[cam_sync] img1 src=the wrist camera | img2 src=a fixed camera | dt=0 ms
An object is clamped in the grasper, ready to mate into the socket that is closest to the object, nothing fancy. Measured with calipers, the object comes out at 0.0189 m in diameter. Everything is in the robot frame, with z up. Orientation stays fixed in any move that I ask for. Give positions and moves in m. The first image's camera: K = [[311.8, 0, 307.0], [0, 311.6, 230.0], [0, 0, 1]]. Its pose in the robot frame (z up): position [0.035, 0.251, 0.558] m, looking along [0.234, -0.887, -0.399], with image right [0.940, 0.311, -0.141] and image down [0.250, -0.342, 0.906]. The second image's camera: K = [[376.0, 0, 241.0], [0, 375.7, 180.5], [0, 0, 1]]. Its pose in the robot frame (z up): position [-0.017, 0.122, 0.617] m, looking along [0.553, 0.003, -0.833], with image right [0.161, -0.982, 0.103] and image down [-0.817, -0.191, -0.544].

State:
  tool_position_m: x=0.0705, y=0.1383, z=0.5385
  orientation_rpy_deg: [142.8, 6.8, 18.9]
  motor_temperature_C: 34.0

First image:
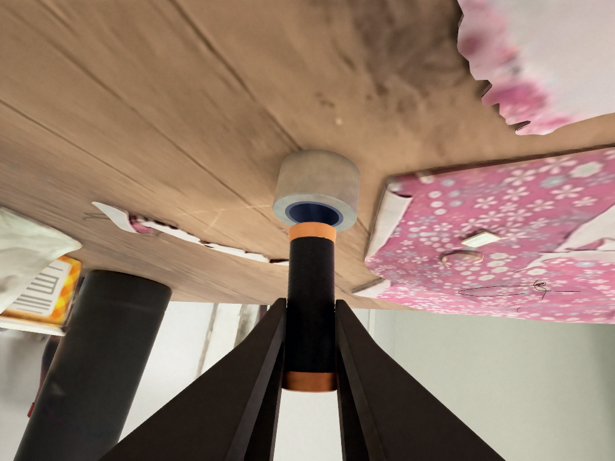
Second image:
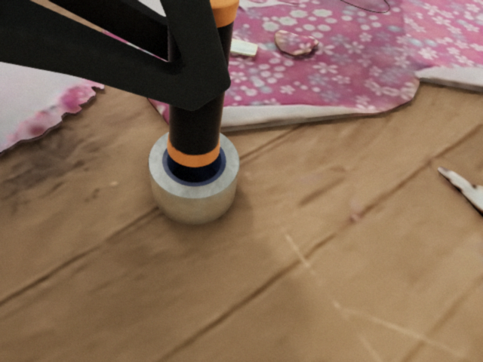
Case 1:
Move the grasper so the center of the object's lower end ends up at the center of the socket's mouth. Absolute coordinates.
x=0.0704, y=0.1379, z=0.5319
